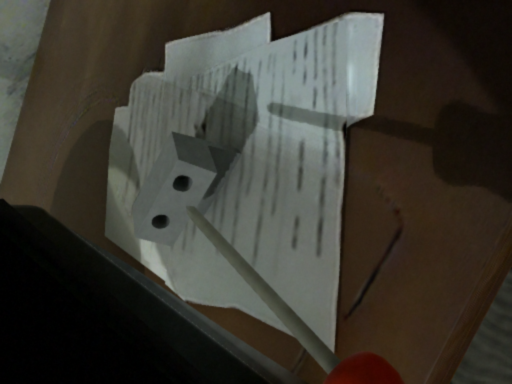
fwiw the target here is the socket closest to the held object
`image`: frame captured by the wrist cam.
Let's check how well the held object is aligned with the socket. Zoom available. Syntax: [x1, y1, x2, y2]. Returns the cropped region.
[120, 130, 250, 260]
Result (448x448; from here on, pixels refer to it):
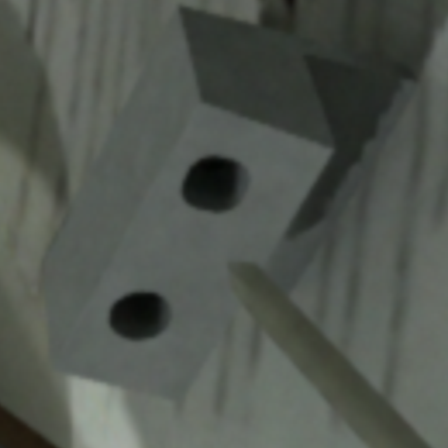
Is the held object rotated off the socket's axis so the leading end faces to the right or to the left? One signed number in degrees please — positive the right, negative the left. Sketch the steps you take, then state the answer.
Leading end at (230, 263)
30 mm back along its center line: (316, 357)
If it were straight, that would be at (262, 398)
The difference has a component of 62.5 px to the right
At about 7.56 px/mm, that's 62.5 / 7.56 = 8.3 mm
Its back end leans asin(8.3 / 30) = 16° that way, so its leading end points to the left
Answer: -16
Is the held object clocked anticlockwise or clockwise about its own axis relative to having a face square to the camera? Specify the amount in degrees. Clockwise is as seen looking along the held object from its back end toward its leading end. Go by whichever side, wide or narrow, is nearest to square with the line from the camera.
Unclear from this view: somewhere between 43° clockwise and 12° clockwise. A closer look or another angle would help.
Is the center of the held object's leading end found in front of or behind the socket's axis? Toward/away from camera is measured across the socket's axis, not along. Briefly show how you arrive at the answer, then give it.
Leading end at (230, 263), socket at (216, 184)
Gap along the axis ≈ 28.7 mm
Pushed straight in, it lands at (205, 157)
Its miss has a component of 28.4 px toward the viewer
Scale that way ≈ 5.03 px/mm
Offset = 28.4 / 5.03 = 5.6 mm
Answer: in front
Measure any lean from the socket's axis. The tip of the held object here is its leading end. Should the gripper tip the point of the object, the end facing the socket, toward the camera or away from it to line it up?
Toward the camera
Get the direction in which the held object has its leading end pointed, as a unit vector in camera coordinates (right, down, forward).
[-0.50, -0.39, 0.77]
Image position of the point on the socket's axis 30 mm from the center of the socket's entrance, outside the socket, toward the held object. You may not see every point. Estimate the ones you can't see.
(243, 296)
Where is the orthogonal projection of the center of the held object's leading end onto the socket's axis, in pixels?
(241, 291)
